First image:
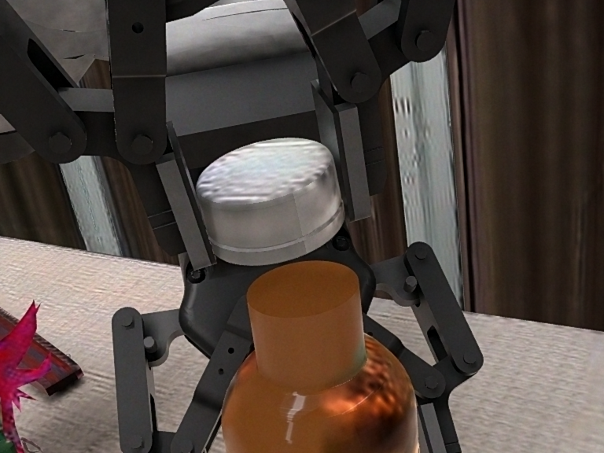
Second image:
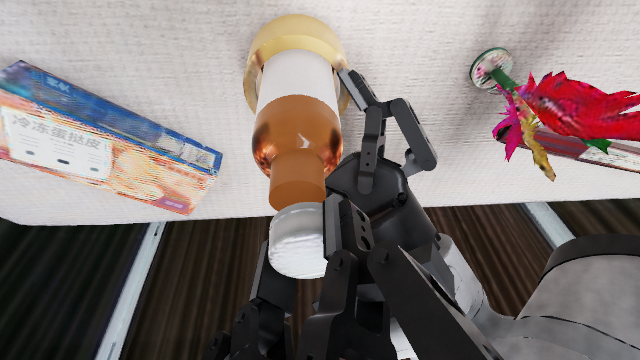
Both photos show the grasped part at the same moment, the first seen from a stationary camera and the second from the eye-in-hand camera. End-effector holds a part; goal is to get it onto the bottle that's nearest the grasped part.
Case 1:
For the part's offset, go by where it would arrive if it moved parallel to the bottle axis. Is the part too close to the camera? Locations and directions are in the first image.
No.
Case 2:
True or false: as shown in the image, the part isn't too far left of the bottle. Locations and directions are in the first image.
False
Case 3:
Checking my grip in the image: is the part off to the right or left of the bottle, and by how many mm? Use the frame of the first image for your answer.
Left, 4.5 mm
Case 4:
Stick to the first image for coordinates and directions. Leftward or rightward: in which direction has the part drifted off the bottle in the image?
Leftward
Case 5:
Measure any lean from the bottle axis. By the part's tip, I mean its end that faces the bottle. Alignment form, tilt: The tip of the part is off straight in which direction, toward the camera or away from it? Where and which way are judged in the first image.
The tip is off straight by 6° away from the camera.
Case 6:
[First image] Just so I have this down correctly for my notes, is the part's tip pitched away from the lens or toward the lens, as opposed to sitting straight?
Away
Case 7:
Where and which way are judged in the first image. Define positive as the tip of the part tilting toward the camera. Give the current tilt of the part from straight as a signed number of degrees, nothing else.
-6
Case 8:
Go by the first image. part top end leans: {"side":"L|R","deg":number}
{"side":"L","deg":4}
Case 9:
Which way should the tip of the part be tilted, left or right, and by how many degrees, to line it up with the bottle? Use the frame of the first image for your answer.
Left, 4 degrees
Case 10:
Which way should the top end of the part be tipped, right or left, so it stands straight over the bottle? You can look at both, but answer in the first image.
It should be tipped right.
